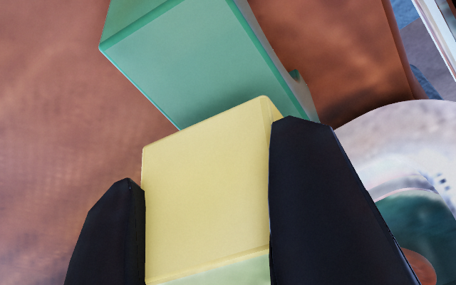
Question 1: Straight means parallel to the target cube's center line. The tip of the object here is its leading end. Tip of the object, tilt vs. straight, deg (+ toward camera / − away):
8°

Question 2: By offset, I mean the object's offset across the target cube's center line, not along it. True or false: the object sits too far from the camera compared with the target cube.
True
